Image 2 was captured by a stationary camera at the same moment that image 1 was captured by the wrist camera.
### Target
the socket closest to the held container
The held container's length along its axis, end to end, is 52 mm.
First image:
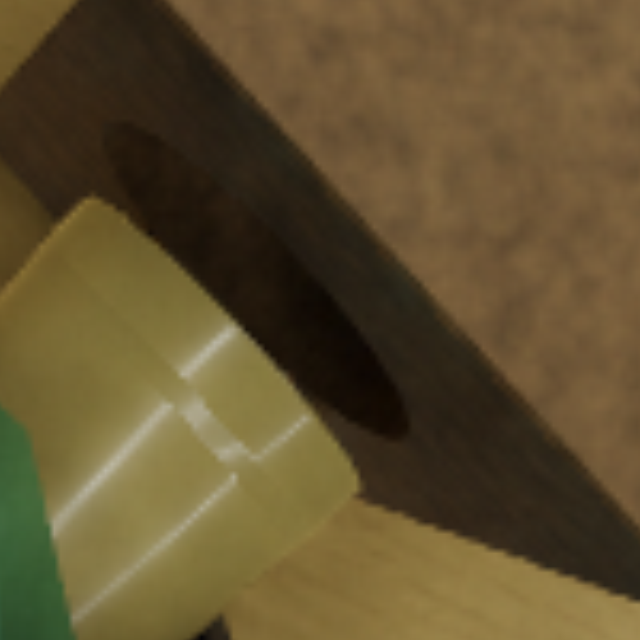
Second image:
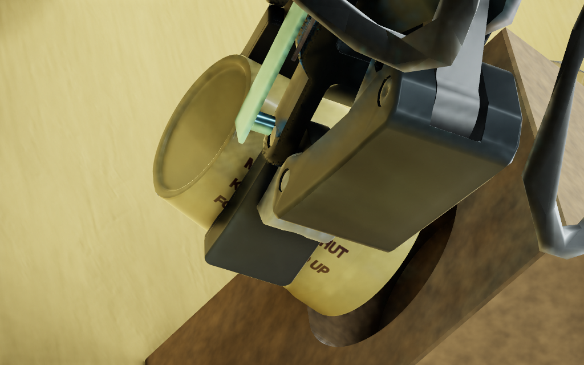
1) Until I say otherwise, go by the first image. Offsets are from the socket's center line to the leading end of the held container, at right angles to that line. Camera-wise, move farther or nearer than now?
Farther

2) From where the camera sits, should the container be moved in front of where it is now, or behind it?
behind

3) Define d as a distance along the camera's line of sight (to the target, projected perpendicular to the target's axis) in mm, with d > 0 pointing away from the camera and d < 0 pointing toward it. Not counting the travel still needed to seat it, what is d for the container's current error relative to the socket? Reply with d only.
-4

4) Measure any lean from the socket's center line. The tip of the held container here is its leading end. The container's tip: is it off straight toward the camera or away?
Toward, by 3°.

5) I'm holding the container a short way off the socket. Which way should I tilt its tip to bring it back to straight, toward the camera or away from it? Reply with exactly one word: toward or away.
away

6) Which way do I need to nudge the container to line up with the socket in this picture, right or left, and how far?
Left, 3 mm
